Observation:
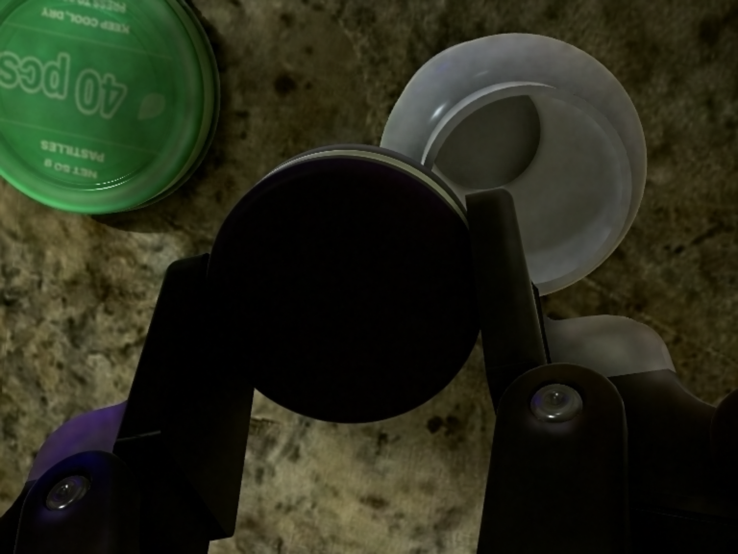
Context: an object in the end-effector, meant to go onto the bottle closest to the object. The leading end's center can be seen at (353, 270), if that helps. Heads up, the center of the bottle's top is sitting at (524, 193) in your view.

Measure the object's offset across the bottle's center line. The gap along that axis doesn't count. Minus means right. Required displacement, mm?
-27.0 mm
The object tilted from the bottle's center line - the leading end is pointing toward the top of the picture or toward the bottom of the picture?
up
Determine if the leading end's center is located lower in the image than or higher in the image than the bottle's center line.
lower
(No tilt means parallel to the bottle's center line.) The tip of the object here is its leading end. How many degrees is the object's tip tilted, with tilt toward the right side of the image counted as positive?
1.9°
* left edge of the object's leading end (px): (229, 267)
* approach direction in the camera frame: [0.07, -0.27, 0.96]
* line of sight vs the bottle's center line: 11.8 degrees
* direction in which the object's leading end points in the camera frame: [0.10, -0.31, 0.94]
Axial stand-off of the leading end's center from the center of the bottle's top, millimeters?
Can't tell exactly when looking along the axis: probably 5 to 20 mm. A look from the side would settle it.
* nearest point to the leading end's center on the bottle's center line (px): (531, 203)
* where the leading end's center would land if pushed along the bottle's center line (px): (358, 256)
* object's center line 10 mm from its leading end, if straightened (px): (347, 288)
